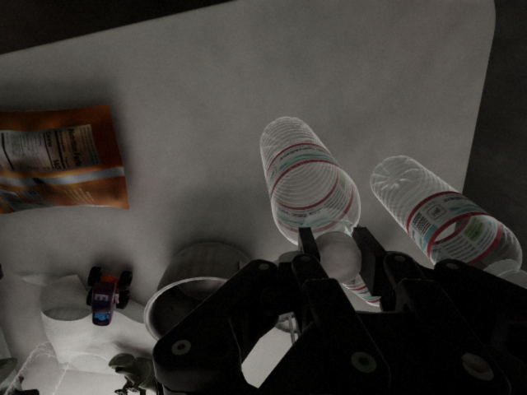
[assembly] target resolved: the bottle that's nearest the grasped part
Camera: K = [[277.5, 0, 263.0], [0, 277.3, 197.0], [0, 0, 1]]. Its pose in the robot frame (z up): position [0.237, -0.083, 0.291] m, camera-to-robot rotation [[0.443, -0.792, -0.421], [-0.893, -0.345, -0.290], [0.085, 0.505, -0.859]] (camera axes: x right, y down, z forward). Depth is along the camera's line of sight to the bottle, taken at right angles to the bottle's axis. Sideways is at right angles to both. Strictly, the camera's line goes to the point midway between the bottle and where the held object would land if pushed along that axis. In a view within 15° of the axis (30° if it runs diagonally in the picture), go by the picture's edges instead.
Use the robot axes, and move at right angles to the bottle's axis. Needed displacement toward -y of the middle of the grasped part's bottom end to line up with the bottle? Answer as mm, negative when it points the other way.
1

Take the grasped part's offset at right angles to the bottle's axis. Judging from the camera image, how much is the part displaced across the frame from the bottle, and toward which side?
2 mm toward the left

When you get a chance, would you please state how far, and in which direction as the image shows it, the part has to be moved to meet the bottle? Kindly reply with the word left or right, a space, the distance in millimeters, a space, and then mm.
right 2 mm

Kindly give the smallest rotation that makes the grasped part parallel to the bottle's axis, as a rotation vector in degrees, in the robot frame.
[12, -8, 0]

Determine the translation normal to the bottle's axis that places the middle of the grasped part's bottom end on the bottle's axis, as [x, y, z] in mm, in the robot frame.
[1.3, -0.9, 0.0]

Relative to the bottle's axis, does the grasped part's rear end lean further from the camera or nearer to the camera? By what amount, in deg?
15° nearer

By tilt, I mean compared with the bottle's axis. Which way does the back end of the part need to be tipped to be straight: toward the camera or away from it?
The back end needs to be tipped away from the camera.

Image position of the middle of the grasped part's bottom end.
(333, 253)

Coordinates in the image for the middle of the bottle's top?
(329, 238)

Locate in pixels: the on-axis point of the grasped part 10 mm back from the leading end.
(337, 262)

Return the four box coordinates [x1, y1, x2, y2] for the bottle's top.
[307, 219, 352, 255]

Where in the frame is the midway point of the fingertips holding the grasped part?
(330, 241)

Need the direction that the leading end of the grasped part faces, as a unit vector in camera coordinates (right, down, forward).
[0.04, -0.30, 0.95]

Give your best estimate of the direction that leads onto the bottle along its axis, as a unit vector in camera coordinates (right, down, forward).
[-0.08, -0.50, 0.86]

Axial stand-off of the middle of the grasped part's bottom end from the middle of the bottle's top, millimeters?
13 mm

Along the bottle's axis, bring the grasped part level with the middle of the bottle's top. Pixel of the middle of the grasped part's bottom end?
(327, 239)
